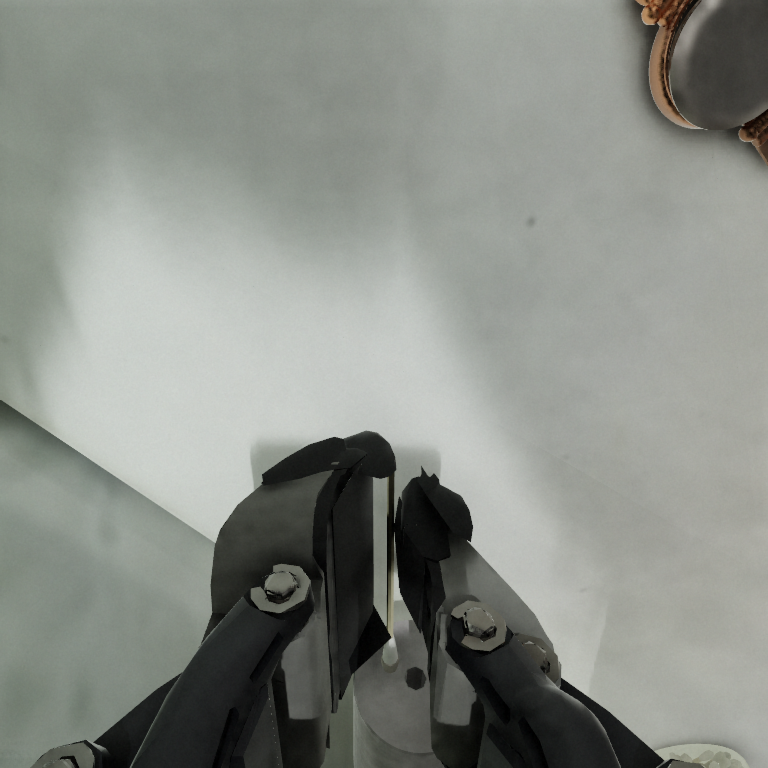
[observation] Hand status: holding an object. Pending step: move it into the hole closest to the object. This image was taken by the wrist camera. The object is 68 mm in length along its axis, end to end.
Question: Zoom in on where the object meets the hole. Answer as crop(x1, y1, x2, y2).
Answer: crop(310, 550, 460, 700)
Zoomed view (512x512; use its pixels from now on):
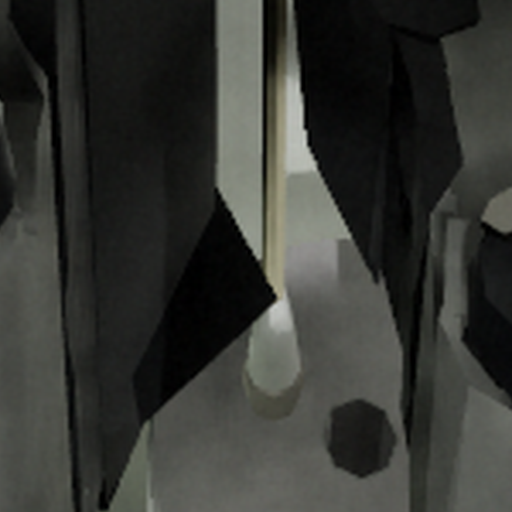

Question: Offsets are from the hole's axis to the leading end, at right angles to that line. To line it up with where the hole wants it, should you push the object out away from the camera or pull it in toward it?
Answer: Push out

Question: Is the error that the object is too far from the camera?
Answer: No

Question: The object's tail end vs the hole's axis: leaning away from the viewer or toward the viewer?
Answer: away

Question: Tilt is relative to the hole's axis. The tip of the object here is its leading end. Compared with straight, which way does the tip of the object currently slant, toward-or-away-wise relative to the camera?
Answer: Toward the camera

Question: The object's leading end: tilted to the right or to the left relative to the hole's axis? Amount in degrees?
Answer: right, 4°

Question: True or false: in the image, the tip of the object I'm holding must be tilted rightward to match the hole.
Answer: False

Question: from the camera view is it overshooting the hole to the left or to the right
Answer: to the left

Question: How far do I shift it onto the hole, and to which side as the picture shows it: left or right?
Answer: 8.2 mm to the right

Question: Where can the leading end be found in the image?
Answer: x=273, y=411

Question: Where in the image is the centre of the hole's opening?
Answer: x=360, y=437

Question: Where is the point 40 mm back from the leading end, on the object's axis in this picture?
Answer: x=275, y=29

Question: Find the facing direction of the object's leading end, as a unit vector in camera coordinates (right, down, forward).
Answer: [0.00, 0.97, 0.24]

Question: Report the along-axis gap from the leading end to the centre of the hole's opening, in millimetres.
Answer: 4.9 mm

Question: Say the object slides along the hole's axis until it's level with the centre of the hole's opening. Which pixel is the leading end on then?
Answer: x=271, y=440

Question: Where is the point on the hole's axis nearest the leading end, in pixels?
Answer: x=363, y=407
